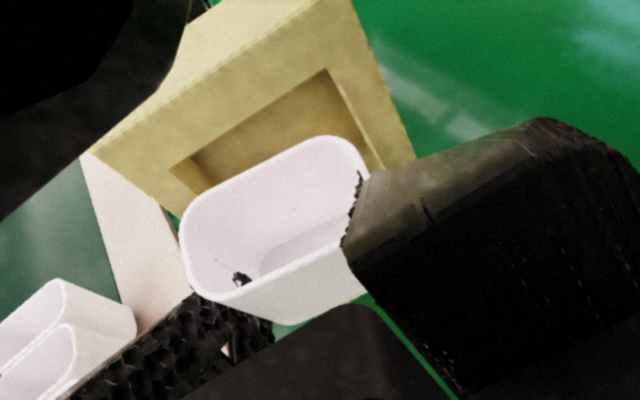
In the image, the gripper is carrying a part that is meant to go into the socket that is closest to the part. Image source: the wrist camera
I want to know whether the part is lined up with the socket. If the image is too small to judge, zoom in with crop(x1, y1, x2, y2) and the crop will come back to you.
crop(60, 0, 430, 370)
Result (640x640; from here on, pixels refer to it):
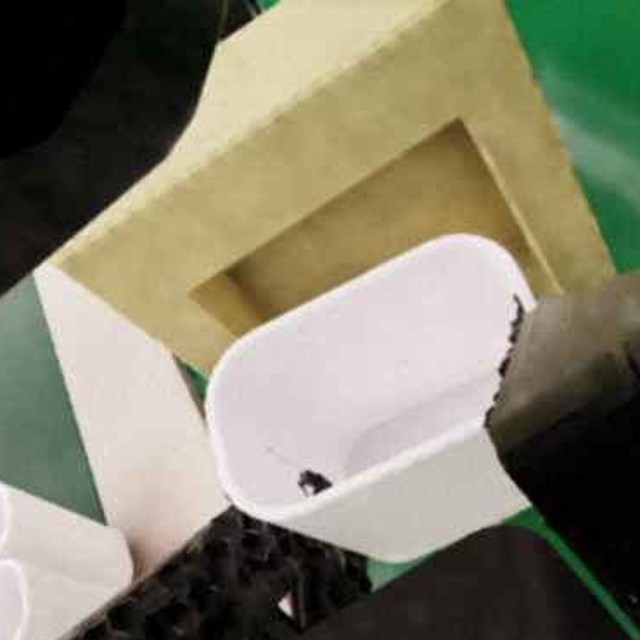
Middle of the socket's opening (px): [396, 295]
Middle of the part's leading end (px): [393, 346]
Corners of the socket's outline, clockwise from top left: [185, 294], [466, 111], [564, 295], [346, 428]
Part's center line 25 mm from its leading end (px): [448, 491]
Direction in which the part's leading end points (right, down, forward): [-0.34, -0.82, 0.46]
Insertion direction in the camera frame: [-0.33, -0.68, 0.65]
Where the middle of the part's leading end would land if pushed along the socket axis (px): [381, 316]
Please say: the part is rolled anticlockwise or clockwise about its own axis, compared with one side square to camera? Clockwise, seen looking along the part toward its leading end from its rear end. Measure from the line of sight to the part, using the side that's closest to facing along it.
Anticlockwise
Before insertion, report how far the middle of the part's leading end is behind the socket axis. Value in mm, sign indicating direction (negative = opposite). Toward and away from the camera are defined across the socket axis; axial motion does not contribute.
3.1
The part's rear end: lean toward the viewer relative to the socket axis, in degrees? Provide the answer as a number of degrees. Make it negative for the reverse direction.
-13
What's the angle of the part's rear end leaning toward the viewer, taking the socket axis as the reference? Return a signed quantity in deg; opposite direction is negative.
-13
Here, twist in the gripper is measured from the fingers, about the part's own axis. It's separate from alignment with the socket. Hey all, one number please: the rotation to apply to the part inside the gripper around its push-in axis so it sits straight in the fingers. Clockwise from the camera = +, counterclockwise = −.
-9°
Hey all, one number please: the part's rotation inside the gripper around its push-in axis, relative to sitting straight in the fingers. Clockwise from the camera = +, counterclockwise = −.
9°
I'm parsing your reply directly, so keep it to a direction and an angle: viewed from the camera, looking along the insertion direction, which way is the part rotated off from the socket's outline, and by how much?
clockwise 3°
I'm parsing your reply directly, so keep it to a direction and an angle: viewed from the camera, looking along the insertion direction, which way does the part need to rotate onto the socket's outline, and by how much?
counterclockwise 3°
